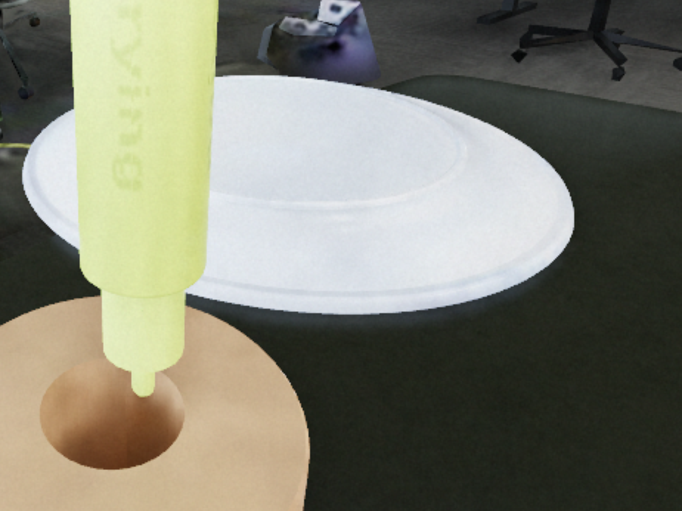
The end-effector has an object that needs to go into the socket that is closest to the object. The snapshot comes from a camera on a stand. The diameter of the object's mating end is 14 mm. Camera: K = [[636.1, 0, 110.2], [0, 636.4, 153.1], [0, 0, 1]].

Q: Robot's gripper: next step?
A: Tilt the object's top 2° toward the viewer, pivoting on its leading end. Shift the object 0.39 cm to the left. Then guide it straight in.
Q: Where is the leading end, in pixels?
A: [143, 393]
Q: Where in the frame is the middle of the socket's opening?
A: [111, 408]
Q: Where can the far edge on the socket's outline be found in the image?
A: [112, 357]
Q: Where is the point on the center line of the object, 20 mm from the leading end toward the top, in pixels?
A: [142, 249]
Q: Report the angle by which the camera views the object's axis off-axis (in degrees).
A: 48
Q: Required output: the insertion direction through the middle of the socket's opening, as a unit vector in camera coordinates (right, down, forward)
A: [0.03, 0.92, 0.40]
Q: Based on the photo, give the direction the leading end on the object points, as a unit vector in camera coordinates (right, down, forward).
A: [0.02, 0.93, 0.37]
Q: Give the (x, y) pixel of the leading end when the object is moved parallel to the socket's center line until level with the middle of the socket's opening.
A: [143, 403]
